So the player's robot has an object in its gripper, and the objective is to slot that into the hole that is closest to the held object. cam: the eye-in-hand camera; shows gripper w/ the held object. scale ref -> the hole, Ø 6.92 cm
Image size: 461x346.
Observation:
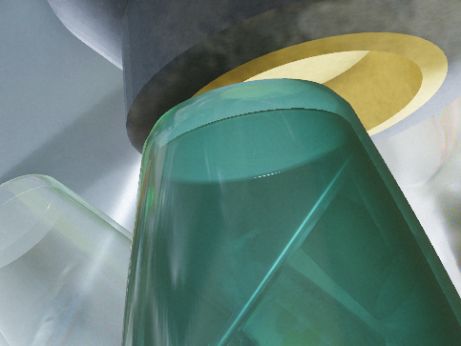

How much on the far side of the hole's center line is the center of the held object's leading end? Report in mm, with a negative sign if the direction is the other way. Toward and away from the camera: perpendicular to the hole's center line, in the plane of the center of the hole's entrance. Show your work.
Leading end at (245, 127), hole at (304, 118)
Gap along the axis ≈ 1.4 mm
Pushed straight in, it lands at (245, 123)
Its miss has a component of 9.9 px toward the camera
Scale that way ≈ 1.29 px/mm
Offset = 9.9 / 1.29 = 7.7 mm
Answer: -7.7
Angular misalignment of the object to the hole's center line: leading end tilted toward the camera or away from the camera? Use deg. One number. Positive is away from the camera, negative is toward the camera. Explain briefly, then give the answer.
Leading end at (245, 127)
50 mm back along its center line: (284, 315)
If it were straight, that would be at (285, 316)
The difference has a component of 0.5 px away from the camera
At about 0.51 px/mm, that's 0.5 / 0.51 = 1.0 mm
Its rear end leans asin(1.0 / 50) = 1° that way, so its leading end points toward the camera
Answer: -1
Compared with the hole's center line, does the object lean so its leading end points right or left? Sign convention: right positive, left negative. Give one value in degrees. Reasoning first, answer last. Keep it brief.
Leading end at (245, 127)
50 mm back along its center line: (284, 315)
If it were straight, that would be at (285, 316)
The difference has a component of 1.4 px left
At about 4.16 px/mm, that's 1.4 / 4.16 = 0.3 mm
Its rear end leans asin(0.3 / 50) = 0° that way
Answer: 0
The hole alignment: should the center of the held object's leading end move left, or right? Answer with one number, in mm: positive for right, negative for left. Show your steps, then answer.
Leading end at (245, 127), hole at (304, 118)
Gap along the axis ≈ 1.4 mm
Pushed straight in, it lands at (245, 123)
Its miss has a component of 58.8 px left
Scale that way ≈ 3.31 px/mm
Offset = 58.8 / 3.31 = 17.8 mm
Answer: 17.8
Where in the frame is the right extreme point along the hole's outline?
(418, 90)
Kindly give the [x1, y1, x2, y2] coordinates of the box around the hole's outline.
[193, 51, 422, 159]
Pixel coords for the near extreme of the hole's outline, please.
(300, 59)
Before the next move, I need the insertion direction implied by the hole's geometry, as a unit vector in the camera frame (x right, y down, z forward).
[-0.17, -0.89, 0.42]
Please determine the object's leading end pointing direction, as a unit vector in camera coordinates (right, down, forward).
[-0.17, -0.90, 0.41]
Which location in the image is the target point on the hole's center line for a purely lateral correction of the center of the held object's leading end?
(305, 122)
